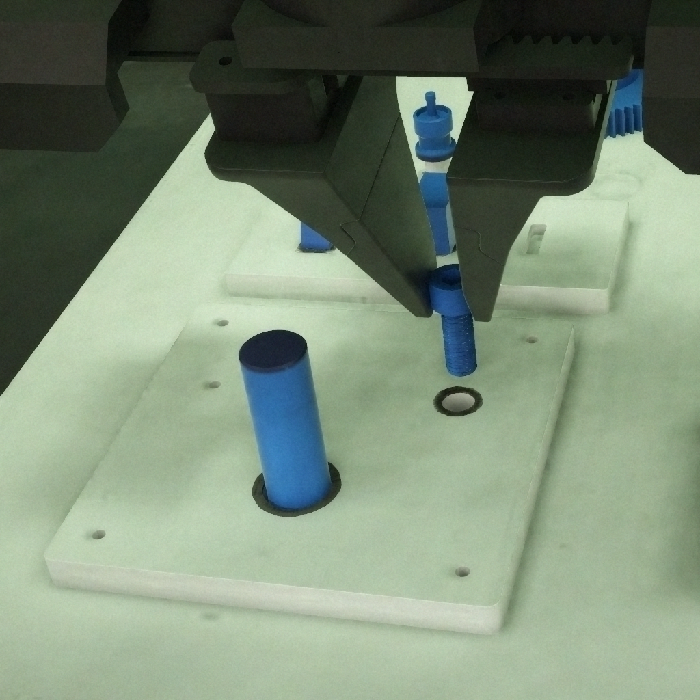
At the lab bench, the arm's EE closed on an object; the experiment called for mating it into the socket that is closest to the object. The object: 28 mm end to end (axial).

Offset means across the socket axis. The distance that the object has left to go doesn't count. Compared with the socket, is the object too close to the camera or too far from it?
Too far
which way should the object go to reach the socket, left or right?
left
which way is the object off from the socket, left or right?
right
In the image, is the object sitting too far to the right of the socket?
Yes
